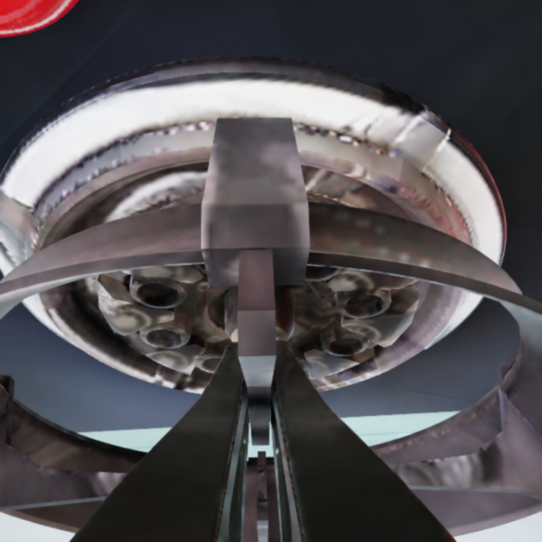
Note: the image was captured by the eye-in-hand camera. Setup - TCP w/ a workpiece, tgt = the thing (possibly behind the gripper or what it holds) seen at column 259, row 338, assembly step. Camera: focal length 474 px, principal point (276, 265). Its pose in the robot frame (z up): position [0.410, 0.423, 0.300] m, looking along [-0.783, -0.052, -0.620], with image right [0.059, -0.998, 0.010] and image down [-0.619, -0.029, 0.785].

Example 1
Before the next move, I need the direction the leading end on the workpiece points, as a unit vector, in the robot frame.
[-0.01, 0.03, -1.00]
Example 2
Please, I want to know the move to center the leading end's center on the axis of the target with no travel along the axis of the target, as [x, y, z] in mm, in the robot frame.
[-7.0, 0.1, 0.0]
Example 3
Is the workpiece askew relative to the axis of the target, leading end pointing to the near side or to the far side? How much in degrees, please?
far side, 1°
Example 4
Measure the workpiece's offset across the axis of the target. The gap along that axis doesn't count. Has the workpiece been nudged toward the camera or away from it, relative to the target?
Toward it
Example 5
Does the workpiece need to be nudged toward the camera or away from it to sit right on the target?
Away from it
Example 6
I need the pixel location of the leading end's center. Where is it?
(259, 367)
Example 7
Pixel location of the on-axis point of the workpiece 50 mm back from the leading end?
(261, 495)
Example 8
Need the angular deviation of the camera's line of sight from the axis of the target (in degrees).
60°
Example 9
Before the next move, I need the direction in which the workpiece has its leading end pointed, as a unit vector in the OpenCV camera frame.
[-0.04, -0.78, 0.63]
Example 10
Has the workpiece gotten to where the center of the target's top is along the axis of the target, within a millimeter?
no
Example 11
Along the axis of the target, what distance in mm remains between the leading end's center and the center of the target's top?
18 mm
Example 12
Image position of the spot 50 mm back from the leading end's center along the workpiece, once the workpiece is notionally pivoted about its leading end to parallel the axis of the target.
(258, 496)
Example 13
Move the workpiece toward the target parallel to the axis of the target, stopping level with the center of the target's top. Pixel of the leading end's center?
(260, 330)
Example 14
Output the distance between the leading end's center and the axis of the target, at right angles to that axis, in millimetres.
7 mm
